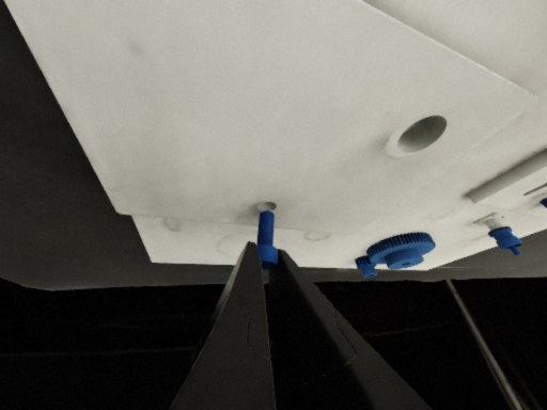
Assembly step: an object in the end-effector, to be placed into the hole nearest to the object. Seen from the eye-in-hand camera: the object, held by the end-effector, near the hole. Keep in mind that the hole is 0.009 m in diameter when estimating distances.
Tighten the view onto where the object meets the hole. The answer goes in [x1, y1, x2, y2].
[210, 170, 320, 280]
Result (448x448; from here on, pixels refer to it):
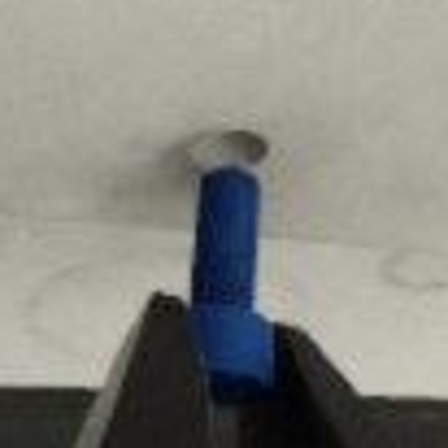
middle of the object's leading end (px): (230, 183)
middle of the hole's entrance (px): (234, 151)
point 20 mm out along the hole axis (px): (245, 286)
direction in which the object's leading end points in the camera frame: [0.04, -0.81, 0.59]
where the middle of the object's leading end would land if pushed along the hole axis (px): (228, 158)
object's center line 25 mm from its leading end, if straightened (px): (243, 365)
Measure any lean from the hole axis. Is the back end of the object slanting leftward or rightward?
It slants leftward.
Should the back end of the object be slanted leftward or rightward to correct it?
It should be slanted rightward.
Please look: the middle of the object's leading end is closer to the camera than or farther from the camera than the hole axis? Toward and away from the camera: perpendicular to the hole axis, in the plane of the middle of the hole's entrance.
farther
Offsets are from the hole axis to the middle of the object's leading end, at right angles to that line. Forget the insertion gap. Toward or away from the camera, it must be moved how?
Toward the camera
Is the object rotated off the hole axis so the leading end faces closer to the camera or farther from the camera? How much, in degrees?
farther, 1 degree
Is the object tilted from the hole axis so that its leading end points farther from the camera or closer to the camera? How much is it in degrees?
farther, 1 degree
